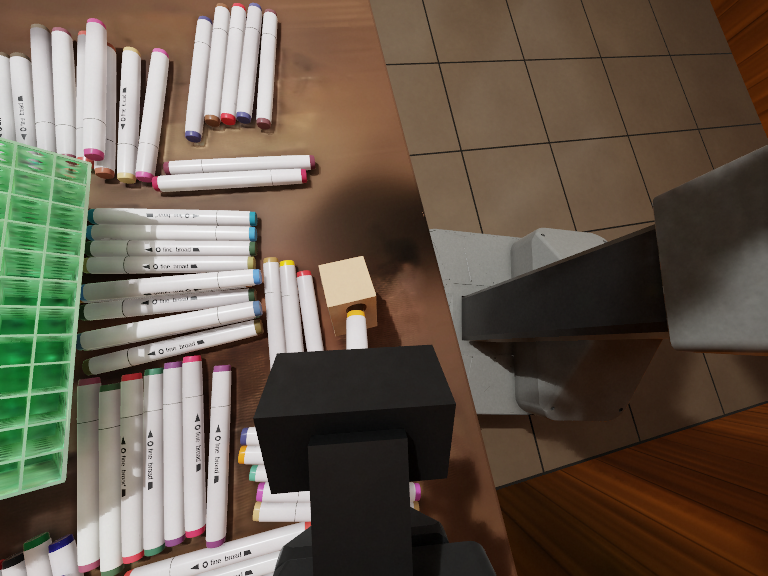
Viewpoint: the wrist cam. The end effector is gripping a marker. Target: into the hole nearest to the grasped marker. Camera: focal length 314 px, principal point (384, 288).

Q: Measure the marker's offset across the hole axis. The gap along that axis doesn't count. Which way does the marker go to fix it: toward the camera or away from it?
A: Toward the camera, 3.6 mm.
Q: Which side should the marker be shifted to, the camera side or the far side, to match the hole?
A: The camera side, 3.6 mm.
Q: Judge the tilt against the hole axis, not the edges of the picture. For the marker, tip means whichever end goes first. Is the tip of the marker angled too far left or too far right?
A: Too far right
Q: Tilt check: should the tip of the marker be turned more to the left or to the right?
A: left
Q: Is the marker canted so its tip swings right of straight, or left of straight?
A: Right
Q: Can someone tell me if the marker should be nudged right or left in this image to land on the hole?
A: It should be nudged right.
